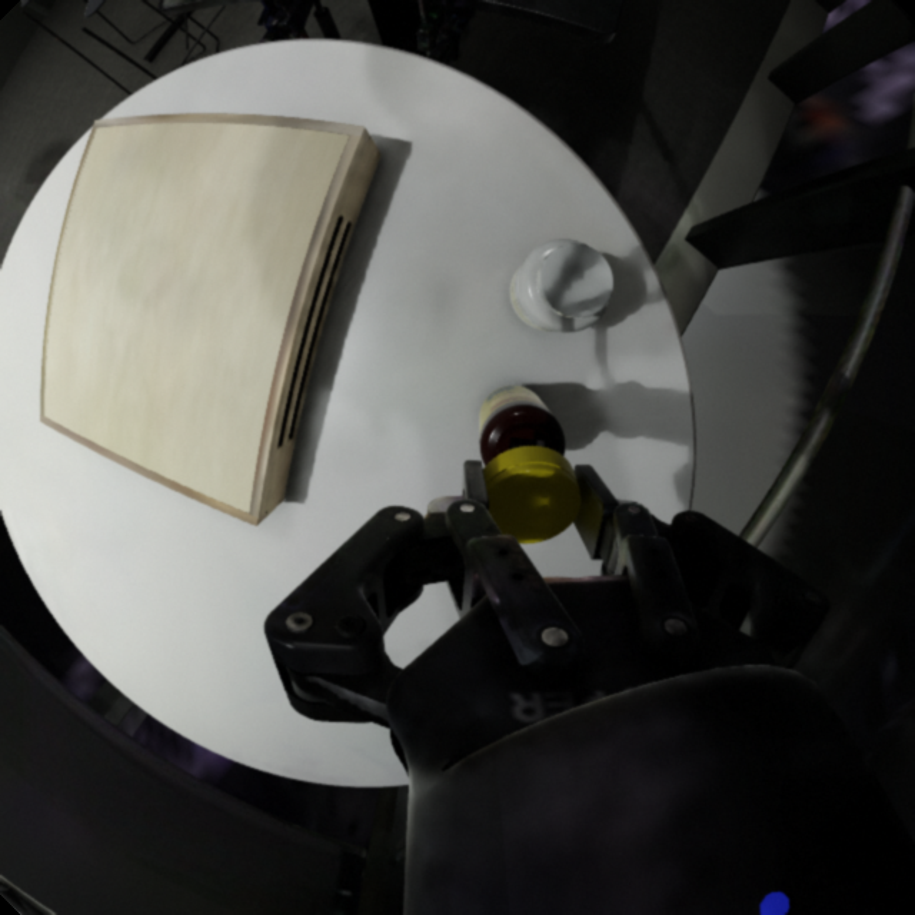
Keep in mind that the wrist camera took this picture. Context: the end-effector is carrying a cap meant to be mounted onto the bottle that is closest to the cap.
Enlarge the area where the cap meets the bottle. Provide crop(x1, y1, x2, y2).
crop(440, 340, 670, 570)
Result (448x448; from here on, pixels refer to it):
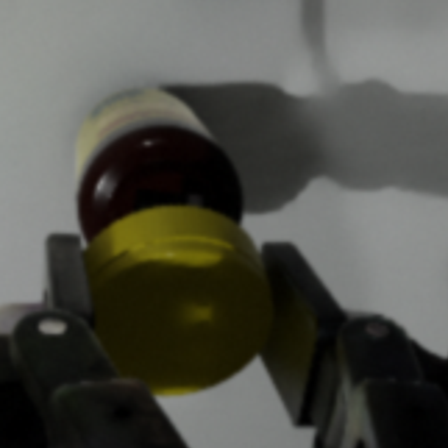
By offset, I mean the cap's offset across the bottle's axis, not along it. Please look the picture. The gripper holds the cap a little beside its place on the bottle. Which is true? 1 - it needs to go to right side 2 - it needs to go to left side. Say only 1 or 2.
1
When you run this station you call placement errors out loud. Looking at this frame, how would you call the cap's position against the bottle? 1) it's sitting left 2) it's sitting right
1
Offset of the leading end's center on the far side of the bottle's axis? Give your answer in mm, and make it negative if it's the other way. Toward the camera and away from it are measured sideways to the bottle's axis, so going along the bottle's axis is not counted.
-8.9
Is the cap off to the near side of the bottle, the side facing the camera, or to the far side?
near
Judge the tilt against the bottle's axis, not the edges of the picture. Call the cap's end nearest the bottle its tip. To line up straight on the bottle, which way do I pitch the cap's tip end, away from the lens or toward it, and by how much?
Away from the lens, 19°
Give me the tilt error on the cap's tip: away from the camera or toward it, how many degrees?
Toward the camera, 19°
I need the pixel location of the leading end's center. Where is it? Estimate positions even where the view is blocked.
[167, 283]
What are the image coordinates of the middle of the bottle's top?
[168, 228]
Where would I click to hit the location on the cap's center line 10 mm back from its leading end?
[174, 316]
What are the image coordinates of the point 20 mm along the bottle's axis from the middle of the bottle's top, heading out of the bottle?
[177, 252]
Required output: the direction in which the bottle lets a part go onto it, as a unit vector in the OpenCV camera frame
[0.05, -0.30, 0.95]
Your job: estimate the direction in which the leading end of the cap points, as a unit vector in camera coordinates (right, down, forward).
[-0.01, -0.60, 0.80]
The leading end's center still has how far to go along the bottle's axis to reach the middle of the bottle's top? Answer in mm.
60.8 mm
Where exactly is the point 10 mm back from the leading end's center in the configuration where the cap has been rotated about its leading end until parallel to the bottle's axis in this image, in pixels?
[172, 301]
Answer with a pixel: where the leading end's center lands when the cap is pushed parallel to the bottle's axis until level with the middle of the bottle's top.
[144, 204]
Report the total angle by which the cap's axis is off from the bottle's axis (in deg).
20 deg
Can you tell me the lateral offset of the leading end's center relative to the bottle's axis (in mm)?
9.9 mm
